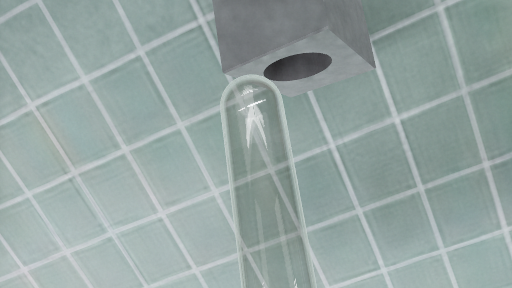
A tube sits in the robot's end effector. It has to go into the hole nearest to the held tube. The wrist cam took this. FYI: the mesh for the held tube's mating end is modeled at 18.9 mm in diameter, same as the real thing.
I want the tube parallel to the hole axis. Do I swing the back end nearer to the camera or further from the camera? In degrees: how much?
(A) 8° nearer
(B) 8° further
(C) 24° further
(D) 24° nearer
B

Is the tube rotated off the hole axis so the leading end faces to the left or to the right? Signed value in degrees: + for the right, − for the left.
0

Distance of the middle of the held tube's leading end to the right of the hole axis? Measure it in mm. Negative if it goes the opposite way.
-16

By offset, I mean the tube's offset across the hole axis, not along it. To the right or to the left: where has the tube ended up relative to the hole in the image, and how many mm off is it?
To the left, 16 mm
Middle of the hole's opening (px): [297, 68]
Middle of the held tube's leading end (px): [247, 78]
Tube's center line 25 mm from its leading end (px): [259, 155]
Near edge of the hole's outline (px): [297, 53]
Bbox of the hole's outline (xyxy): [263, 52, 331, 81]
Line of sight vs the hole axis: 69°
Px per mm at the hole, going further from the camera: 1.2
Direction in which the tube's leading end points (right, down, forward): [-0.14, -0.94, 0.31]

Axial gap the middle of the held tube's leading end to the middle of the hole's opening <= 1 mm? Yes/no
Yes
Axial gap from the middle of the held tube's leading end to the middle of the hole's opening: 1 mm
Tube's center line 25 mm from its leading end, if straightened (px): [259, 157]
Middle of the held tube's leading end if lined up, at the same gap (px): [297, 69]
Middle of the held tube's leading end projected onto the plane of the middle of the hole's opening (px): [247, 77]
